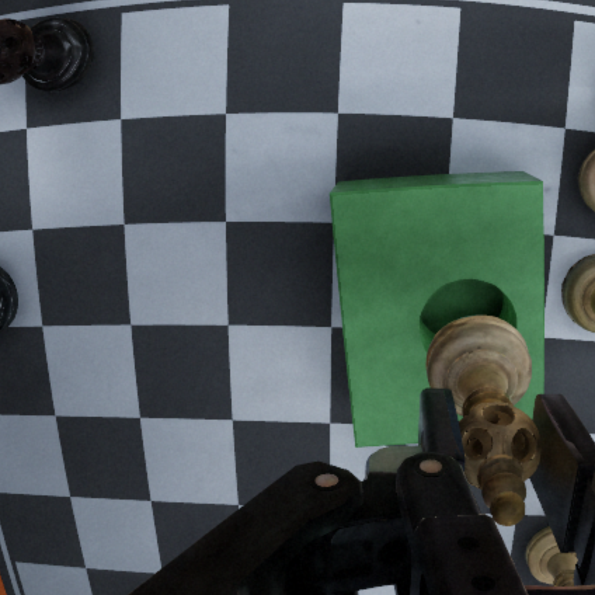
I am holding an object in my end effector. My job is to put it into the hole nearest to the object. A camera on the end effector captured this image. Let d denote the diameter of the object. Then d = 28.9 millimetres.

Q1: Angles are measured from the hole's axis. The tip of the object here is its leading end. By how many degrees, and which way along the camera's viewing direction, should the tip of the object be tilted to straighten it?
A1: 8° away from the camera

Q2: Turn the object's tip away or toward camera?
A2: away

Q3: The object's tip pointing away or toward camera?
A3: toward

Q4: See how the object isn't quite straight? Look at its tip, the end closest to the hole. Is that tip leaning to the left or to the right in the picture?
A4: Right

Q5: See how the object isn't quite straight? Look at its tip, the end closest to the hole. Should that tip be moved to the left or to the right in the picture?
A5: Left
